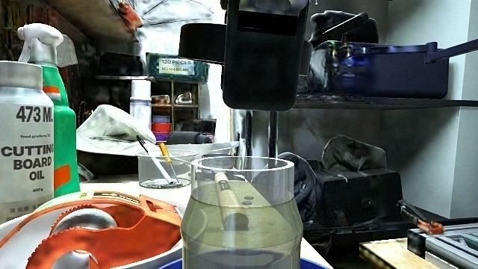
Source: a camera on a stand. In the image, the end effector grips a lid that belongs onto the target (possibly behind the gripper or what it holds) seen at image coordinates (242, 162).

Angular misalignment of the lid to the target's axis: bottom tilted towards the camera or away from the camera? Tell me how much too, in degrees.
Away, 10°

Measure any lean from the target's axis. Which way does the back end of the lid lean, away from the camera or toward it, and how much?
Toward the camera, 10 degrees.

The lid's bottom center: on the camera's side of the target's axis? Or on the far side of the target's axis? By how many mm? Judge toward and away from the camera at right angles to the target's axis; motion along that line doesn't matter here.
Can't tell exactly from this view: somewhere between 5.0 mm to the camera's side and 7.0 mm to the far side. I'd look again from closer, or from another side.
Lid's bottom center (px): [242, 67]
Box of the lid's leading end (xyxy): [178, 57, 307, 76]
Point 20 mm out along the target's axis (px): [243, 111]
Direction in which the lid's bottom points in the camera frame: [-0.14, 0.97, 0.21]

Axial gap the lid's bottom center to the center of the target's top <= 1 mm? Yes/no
No
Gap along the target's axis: 37.3 mm
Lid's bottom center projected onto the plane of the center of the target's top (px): [241, 162]
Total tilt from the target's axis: 12°
